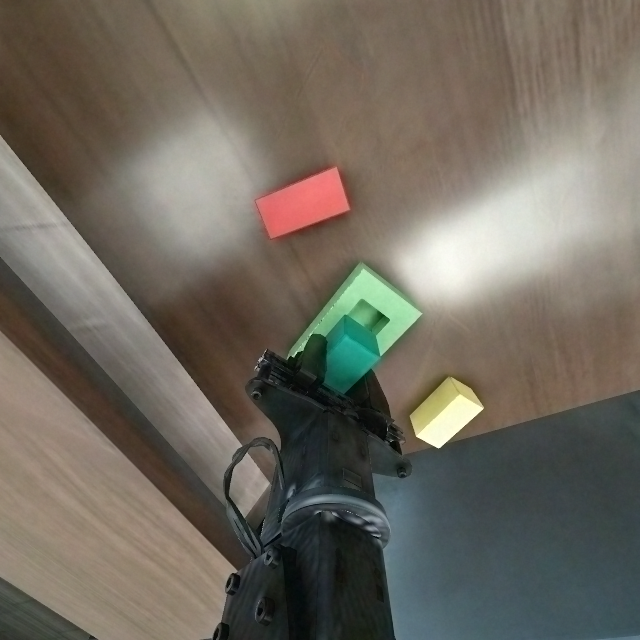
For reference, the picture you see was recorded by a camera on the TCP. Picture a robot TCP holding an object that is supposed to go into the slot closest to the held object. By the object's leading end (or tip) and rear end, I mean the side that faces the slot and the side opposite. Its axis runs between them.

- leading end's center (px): (335, 352)
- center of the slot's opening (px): (351, 336)
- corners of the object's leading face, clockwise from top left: (345, 312), (377, 335), (327, 385), (297, 367)
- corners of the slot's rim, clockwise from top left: (361, 297), (391, 319), (343, 371), (315, 352)
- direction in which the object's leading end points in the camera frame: [0.07, -0.46, 0.88]
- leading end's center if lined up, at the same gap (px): (352, 350)
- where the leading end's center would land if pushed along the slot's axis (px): (336, 338)
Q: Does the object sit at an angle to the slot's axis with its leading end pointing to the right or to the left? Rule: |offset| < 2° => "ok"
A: ok
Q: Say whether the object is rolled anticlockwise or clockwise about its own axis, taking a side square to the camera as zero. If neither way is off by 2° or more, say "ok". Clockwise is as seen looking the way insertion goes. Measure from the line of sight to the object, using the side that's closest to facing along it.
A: clockwise
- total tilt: 4°
